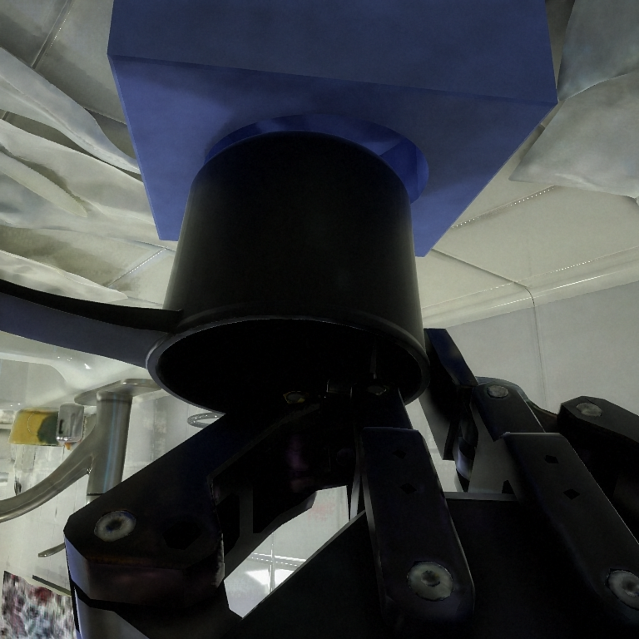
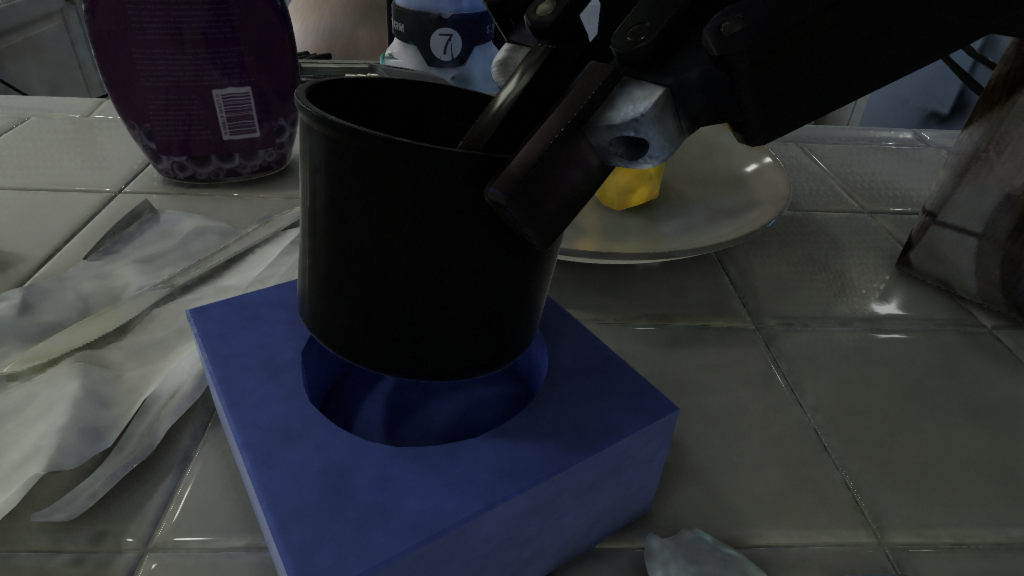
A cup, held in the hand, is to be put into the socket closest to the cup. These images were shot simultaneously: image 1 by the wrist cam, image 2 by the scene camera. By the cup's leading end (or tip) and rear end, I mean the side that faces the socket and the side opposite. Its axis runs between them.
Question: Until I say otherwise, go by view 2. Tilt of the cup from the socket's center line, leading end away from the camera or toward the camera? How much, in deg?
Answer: Toward, 7°

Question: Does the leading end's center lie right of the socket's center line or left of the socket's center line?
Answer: Left

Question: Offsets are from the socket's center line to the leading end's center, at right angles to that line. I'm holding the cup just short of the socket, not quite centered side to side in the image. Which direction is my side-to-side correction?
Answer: Rightward.

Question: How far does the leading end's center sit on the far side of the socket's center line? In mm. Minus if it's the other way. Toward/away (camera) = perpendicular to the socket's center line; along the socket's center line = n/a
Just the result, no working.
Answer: 5.1

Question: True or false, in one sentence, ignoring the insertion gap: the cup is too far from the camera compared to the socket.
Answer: True, it is too far from the camera.
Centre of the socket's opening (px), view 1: x=316, y=183
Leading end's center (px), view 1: x=299, y=205
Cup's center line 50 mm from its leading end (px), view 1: x=295, y=343
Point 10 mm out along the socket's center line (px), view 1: x=315, y=210
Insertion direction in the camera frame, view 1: [0.00, -0.96, 0.28]
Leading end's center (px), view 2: x=417, y=318
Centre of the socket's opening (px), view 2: x=425, y=351
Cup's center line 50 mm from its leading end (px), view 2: x=444, y=157
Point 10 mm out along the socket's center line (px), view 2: x=424, y=325
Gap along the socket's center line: 8.9 mm
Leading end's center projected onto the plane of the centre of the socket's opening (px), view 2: x=418, y=340
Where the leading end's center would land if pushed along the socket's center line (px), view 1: x=299, y=181

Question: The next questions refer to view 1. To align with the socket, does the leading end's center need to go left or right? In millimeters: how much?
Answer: Right, 5.4 mm

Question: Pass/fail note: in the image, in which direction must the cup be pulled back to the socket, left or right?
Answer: Right
